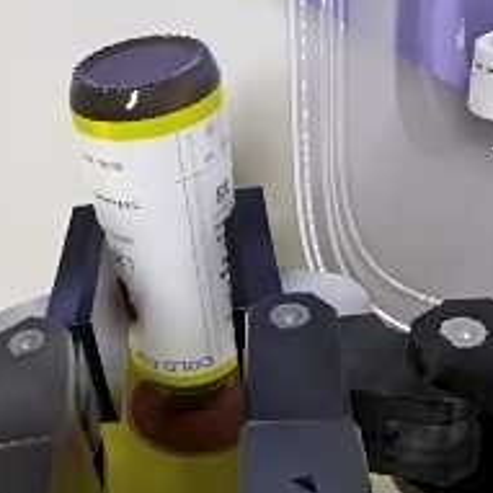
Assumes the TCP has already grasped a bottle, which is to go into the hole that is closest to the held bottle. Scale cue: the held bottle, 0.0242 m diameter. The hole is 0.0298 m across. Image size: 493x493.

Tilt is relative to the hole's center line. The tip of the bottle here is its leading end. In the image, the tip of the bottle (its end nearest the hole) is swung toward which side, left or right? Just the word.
right
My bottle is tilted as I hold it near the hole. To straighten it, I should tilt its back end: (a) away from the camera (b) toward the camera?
a
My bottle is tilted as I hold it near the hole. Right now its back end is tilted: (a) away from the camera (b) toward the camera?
b
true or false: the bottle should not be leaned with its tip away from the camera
true
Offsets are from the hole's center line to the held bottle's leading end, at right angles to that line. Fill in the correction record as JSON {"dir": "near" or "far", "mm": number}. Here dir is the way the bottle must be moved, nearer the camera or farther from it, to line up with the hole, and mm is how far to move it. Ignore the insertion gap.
{"dir": "near", "mm": 4.0}
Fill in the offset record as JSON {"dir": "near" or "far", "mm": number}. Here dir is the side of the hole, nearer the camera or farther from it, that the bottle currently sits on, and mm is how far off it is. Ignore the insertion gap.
{"dir": "far", "mm": 4.0}
